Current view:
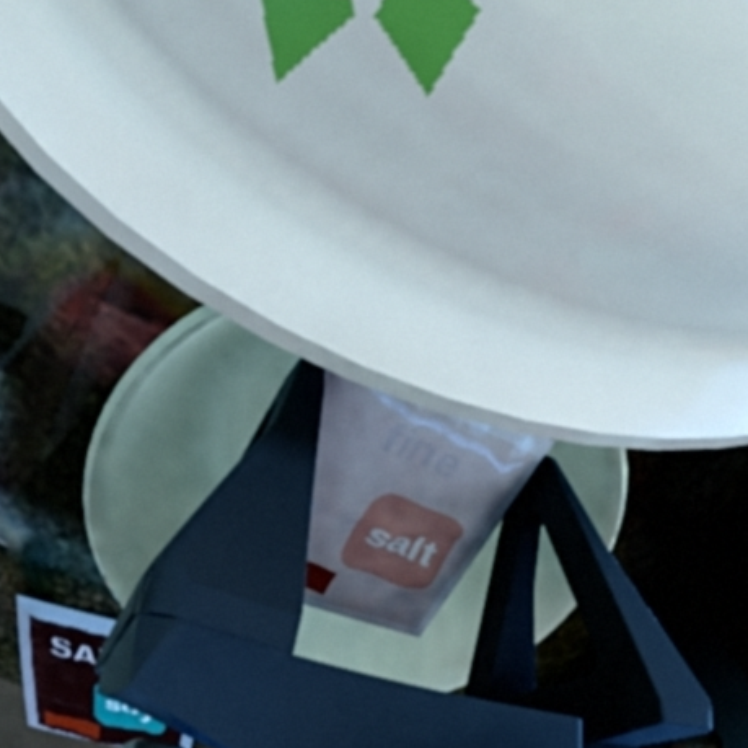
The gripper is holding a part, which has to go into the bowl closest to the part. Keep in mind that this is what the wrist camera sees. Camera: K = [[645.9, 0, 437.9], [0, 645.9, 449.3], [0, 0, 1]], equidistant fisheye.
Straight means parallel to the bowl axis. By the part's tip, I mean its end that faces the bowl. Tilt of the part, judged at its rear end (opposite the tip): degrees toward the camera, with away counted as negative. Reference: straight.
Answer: 4°
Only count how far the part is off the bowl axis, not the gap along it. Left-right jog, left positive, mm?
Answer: 5.7 mm
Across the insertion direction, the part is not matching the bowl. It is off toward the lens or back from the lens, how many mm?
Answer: Toward the lens, 20.9 mm.
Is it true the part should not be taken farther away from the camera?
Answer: No
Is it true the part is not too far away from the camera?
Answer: Yes
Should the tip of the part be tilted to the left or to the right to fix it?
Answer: The tip should be tilted to the right.
